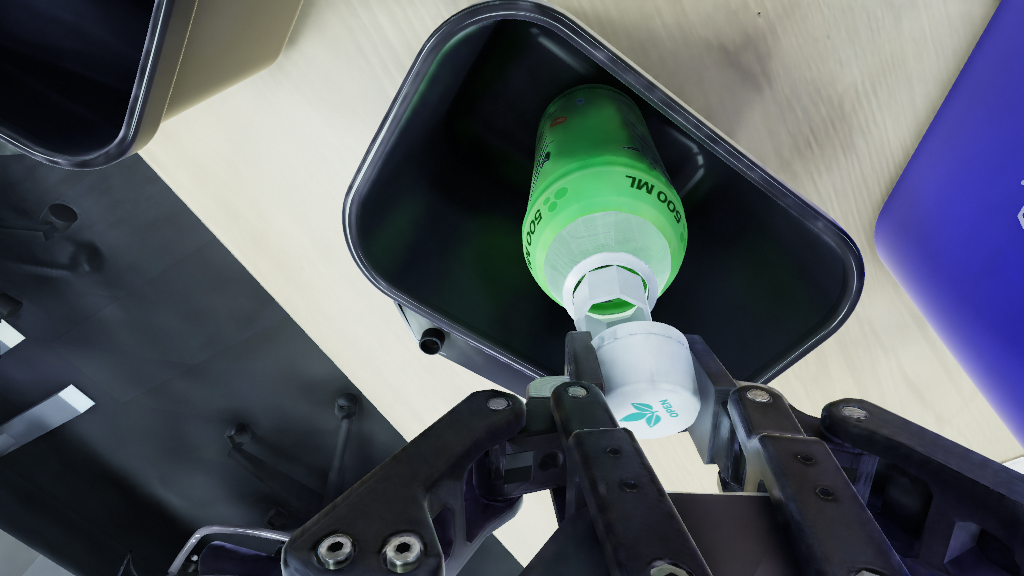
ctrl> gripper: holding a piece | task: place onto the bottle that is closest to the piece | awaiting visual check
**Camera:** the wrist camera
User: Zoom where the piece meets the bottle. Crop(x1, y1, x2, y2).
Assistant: crop(530, 240, 730, 440)
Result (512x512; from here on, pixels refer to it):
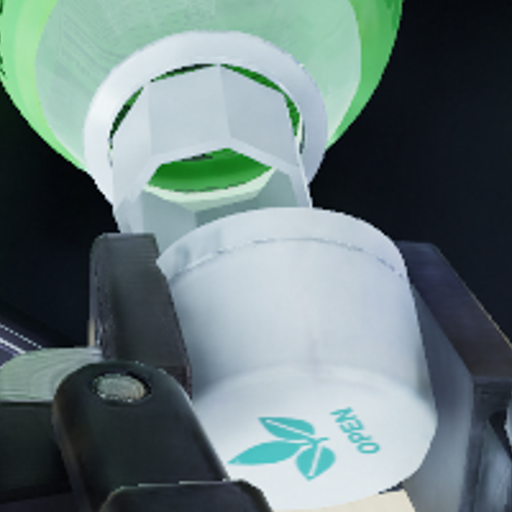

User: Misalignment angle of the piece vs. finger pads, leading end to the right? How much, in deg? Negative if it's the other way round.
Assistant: -0.3

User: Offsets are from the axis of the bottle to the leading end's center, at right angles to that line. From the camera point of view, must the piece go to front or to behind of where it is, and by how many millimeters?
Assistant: To front, 2.6 mm

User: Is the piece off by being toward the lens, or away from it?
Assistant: Away from the lens, 2.6 mm.

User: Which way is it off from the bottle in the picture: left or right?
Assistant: Right

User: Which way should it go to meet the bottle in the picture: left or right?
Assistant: Left

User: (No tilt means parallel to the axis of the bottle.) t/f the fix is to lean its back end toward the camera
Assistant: true

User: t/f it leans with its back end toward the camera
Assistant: false

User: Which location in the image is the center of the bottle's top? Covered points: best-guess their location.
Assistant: (214,222)

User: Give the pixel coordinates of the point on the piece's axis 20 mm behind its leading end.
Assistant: (294,440)

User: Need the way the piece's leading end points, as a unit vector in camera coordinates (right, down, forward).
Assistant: [0.04, -0.73, 0.68]

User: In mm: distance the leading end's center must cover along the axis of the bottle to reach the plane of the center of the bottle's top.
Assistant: 10.3 mm

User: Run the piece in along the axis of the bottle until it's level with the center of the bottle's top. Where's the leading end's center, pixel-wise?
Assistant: (262,233)

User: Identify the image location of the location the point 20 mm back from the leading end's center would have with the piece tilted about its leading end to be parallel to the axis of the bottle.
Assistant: (292,408)
